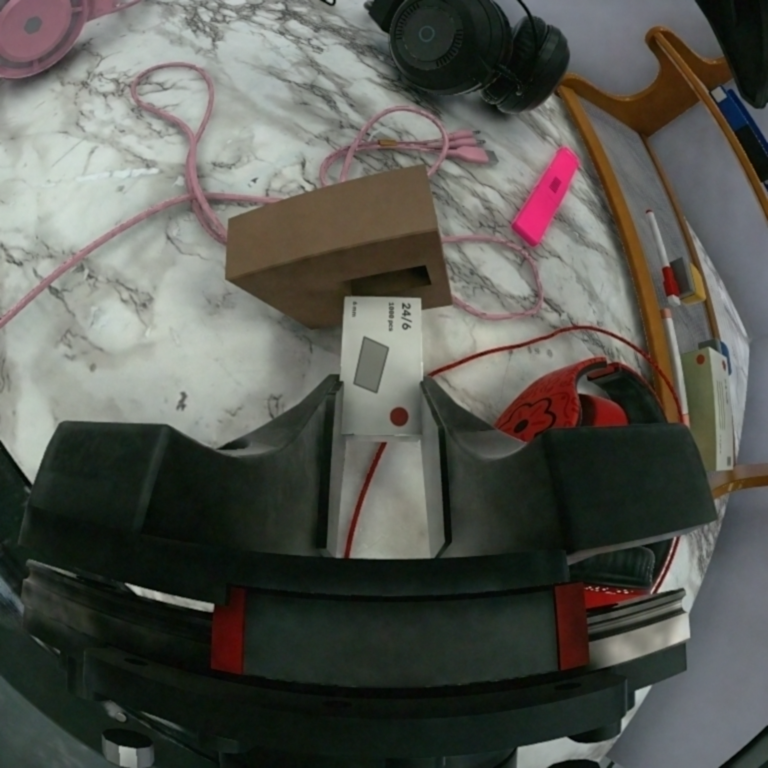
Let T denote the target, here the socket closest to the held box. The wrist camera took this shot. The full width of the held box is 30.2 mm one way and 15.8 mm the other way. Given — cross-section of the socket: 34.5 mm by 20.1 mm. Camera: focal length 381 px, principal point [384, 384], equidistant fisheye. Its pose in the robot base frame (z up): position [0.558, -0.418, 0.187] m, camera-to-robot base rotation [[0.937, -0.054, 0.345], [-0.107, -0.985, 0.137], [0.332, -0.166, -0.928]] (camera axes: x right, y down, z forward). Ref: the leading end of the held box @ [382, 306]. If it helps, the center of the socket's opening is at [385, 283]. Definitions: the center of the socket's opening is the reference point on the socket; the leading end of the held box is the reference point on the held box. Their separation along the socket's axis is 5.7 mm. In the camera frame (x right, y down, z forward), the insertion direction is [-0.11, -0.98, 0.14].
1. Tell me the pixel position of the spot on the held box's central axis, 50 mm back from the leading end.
[380, 426]
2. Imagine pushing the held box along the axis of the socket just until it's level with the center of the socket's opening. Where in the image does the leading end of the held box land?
[381, 293]
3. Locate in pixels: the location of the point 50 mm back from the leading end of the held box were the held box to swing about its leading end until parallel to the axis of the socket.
[396, 427]
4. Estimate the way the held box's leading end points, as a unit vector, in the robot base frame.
[0.17, 0.98, -0.11]
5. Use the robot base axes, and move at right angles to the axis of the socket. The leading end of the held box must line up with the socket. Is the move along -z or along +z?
+z
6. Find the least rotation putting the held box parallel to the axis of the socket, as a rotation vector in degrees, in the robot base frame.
[6, 0, 10]
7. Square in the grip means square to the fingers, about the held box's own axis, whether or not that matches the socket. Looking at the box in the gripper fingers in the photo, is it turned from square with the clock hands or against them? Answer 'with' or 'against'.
with
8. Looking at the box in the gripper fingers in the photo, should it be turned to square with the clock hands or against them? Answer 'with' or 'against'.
against
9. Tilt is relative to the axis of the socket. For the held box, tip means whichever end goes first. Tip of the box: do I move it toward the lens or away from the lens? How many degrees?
Toward the lens, 9.3°
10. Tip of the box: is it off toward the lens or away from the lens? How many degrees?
Away from the lens, 9.3°
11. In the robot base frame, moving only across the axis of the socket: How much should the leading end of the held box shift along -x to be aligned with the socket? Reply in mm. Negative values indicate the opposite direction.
+1.8
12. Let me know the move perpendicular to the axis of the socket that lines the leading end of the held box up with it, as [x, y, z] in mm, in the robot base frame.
[-1.8, 0.0, 10.4]
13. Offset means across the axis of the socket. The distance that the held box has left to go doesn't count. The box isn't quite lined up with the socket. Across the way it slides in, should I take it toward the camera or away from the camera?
toward
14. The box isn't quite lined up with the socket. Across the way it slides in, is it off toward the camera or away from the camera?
away
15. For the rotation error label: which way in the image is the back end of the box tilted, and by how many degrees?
Left, 6.6°
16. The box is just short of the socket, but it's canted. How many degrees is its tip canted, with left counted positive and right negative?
-6.6°
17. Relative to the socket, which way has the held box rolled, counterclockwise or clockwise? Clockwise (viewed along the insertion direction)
clockwise
